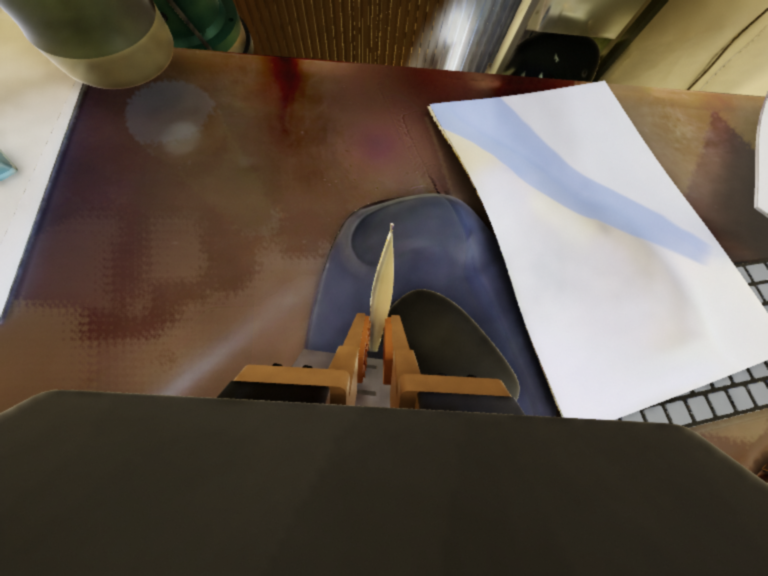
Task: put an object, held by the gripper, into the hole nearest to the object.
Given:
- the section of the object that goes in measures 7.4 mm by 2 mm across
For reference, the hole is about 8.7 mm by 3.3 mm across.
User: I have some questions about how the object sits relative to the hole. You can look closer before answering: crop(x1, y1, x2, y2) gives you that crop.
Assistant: crop(330, 280, 430, 380)
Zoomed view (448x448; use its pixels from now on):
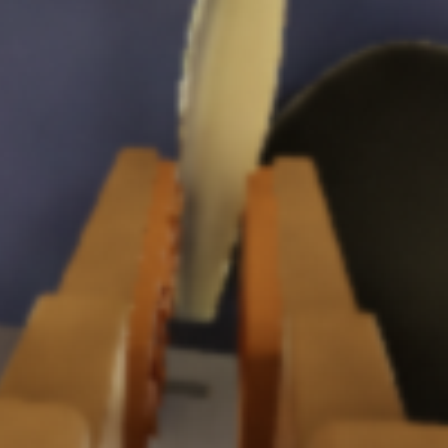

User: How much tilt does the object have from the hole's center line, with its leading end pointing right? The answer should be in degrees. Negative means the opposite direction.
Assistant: 0

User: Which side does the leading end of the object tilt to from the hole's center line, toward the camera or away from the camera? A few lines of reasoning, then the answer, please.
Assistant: If it were straight, the object would be seen about 63° from end-on
It's seen about 46° from end-on
Its tail end leans 63 - 46 = 17° toward the camera, so its leading end points away from the camera
So: Away

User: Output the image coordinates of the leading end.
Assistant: [194, 316]

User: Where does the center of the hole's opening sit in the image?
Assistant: [176, 387]

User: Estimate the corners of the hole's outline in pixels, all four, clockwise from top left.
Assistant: [142, 375], [212, 384], [211, 399], [140, 390]

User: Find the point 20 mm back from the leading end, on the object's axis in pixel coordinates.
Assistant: [214, 183]

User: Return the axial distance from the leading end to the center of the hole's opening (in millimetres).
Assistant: 9.6

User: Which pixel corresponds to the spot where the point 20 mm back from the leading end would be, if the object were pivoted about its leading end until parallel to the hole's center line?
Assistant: [218, 159]
